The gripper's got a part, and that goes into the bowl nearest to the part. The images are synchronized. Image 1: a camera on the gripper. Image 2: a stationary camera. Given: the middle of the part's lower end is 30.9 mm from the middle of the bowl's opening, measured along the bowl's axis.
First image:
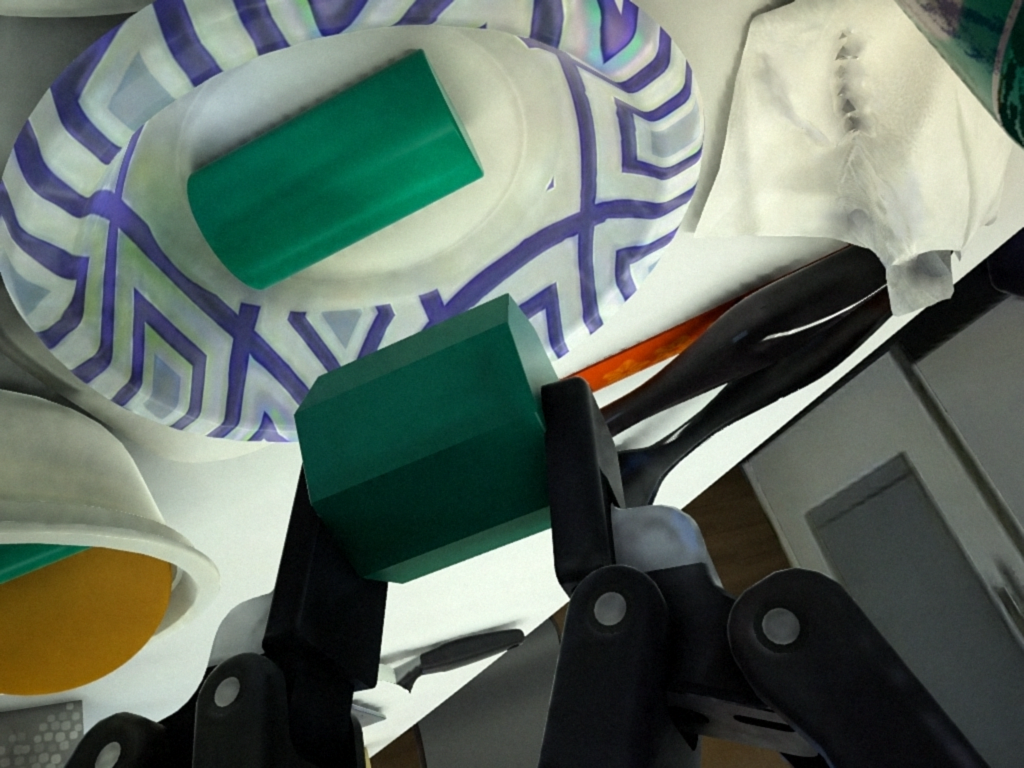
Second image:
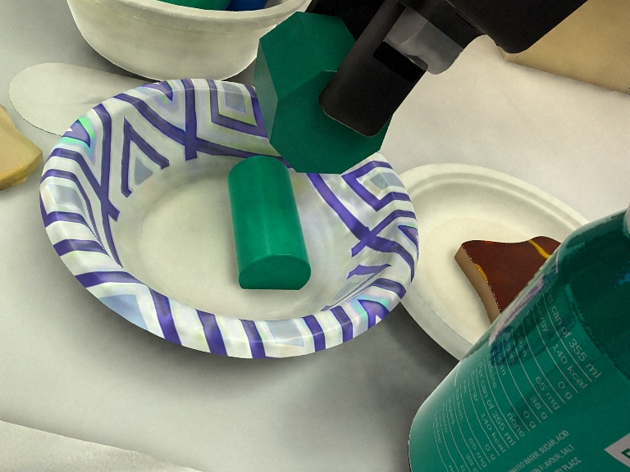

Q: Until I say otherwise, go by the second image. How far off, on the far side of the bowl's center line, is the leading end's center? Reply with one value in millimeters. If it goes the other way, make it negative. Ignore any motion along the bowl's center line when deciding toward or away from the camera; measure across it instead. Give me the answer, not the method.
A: 0
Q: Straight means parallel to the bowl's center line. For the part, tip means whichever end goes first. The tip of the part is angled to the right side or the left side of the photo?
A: It is angled to the right side.
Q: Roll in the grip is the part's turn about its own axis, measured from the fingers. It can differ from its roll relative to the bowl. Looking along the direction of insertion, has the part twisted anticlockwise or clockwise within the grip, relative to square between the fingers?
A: clockwise
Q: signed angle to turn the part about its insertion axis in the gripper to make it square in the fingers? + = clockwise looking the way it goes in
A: -2°
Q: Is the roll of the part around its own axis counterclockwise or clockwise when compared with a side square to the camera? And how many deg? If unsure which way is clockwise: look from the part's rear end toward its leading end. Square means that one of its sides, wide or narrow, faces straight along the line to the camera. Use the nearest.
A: 20° counterclockwise
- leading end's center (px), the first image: (427, 351)
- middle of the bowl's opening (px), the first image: (399, 276)
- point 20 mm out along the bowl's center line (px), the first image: (421, 347)
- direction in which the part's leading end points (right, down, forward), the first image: [-0.29, -0.87, 0.39]
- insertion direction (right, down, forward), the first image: [-0.30, -0.84, 0.44]
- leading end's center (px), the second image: (307, 139)
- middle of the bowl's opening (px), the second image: (249, 187)
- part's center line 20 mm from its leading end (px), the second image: (319, 92)
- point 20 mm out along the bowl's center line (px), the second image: (259, 149)
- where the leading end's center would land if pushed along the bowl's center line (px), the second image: (287, 199)
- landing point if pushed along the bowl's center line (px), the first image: (390, 230)
